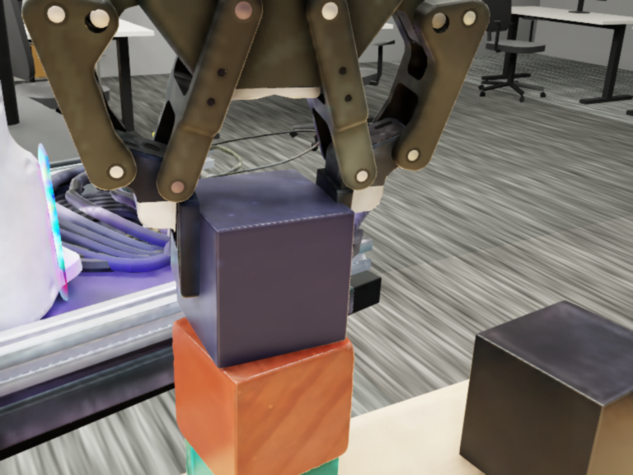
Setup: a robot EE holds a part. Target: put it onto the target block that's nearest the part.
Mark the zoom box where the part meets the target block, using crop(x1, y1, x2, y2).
crop(100, 130, 430, 460)
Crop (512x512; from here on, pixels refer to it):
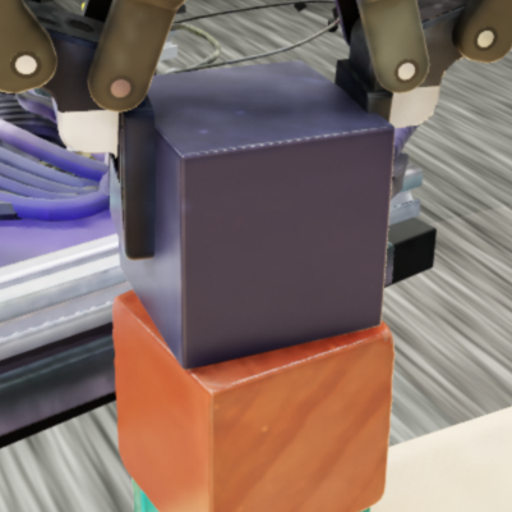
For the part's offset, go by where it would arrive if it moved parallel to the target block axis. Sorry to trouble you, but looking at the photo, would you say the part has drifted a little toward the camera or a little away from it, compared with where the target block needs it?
away
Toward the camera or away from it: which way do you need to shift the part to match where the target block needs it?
Toward
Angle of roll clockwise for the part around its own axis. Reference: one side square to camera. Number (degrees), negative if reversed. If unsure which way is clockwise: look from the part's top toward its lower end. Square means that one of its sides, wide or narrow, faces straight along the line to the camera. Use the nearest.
-23
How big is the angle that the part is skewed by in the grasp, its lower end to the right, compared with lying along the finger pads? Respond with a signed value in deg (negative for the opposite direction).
0
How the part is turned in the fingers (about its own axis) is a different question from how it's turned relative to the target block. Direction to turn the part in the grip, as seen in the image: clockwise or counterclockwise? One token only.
clockwise
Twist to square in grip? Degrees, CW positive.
+7°
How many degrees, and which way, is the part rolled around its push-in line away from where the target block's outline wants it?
9° clockwise.
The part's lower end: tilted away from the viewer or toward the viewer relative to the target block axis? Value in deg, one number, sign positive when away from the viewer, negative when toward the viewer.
1
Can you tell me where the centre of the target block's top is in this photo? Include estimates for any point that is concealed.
(250, 310)
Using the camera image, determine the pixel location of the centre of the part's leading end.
(245, 297)
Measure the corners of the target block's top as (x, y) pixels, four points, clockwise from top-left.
(110, 293), (279, 246), (396, 328), (213, 393)
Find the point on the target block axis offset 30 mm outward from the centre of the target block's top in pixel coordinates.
(251, 195)
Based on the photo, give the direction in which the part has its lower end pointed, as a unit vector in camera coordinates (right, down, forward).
[-0.05, 0.92, 0.39]
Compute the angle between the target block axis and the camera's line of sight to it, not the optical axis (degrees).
60
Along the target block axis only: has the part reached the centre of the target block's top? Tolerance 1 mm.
yes
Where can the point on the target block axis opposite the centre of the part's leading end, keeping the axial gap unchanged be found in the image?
(250, 307)
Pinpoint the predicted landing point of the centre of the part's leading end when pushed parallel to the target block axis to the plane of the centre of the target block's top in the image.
(245, 300)
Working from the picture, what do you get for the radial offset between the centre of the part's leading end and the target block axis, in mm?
5.1
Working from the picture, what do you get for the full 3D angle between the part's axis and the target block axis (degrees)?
1
